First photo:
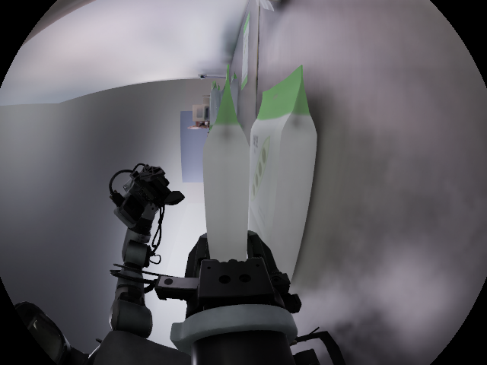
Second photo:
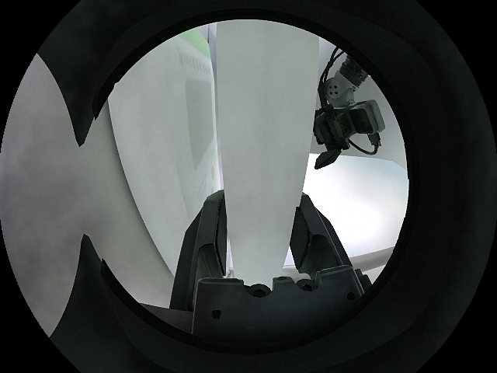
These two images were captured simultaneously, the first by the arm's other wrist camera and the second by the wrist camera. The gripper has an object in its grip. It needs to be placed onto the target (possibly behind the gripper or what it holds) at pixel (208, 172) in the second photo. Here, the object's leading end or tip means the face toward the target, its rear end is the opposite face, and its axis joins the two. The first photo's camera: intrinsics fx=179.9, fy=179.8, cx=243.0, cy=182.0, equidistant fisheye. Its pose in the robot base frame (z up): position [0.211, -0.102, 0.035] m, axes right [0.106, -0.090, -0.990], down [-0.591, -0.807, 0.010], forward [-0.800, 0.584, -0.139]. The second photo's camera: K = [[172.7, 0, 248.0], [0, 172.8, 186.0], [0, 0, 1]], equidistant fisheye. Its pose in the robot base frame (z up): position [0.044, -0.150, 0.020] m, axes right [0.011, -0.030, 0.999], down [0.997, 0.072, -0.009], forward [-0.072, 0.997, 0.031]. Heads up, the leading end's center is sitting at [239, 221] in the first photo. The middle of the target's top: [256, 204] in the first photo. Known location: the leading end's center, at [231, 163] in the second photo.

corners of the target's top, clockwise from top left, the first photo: [250, 128], [280, 130], [262, 294], [245, 235]
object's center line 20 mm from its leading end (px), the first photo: [222, 221]
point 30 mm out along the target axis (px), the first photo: [232, 205]
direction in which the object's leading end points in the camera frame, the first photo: [0.99, -0.01, 0.12]
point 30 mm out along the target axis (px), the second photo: [241, 171]
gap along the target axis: 22.7 mm
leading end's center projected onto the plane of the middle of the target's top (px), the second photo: [203, 164]
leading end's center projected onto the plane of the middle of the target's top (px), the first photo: [258, 220]

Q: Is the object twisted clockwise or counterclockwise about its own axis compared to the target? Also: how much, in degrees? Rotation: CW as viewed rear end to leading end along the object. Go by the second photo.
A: 1° counterclockwise

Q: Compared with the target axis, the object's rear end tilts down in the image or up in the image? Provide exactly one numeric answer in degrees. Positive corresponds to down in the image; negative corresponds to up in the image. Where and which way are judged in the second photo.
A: -1

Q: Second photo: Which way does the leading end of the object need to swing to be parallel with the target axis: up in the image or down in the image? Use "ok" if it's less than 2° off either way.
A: ok

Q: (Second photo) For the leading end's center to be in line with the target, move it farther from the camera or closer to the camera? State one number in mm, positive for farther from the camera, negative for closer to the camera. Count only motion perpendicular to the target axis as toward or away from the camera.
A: +19.4

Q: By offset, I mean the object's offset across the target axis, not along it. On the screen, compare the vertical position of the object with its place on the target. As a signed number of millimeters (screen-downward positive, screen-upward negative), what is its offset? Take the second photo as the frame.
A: -6.8 mm
